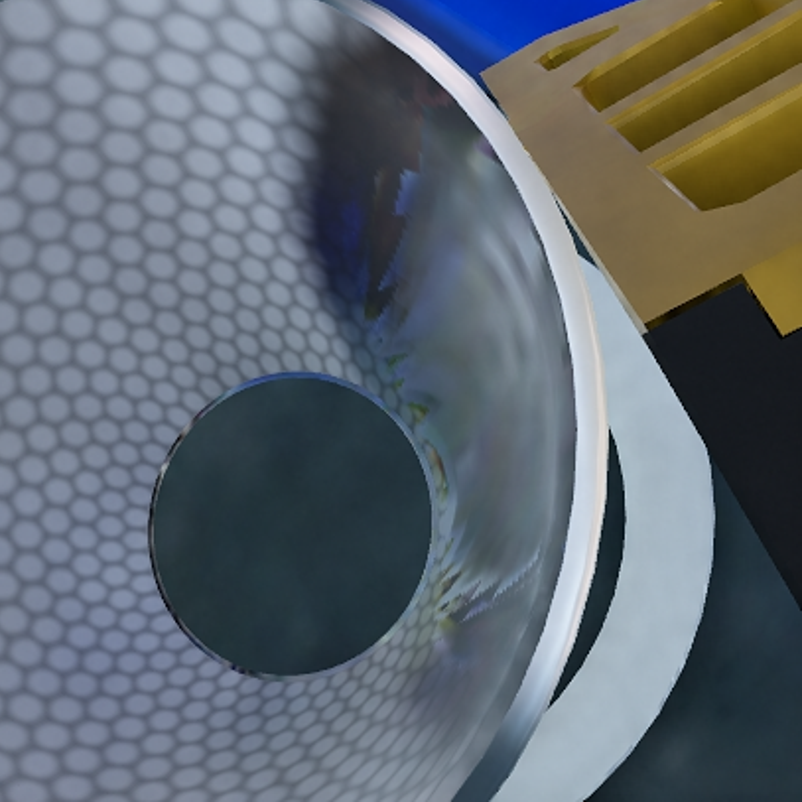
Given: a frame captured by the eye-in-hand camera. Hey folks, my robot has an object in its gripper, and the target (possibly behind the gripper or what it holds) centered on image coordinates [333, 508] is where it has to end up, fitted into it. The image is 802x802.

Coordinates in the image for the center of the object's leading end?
(286, 522)
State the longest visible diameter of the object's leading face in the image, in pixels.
342 px
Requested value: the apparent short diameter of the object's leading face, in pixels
315 px
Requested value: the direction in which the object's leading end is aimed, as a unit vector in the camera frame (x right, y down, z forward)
[0.43, 0.24, 0.87]
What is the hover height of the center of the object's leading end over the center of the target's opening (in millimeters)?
39.5 mm
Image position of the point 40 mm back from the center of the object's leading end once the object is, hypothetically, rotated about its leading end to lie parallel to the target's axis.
(119, 372)
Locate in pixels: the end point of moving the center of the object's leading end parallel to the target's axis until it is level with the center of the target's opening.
(389, 615)
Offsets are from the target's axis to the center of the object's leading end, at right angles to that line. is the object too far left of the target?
no
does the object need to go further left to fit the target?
yes
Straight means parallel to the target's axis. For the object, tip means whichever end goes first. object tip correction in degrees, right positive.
-4
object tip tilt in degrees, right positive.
4
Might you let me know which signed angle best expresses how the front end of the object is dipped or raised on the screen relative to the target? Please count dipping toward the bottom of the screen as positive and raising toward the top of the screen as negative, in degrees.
-9°
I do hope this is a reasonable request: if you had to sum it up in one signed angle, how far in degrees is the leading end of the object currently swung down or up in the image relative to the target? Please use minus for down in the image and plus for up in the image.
+9°
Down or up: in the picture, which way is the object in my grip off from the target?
down
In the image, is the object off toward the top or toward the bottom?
Bottom
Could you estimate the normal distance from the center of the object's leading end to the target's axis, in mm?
15.4 mm
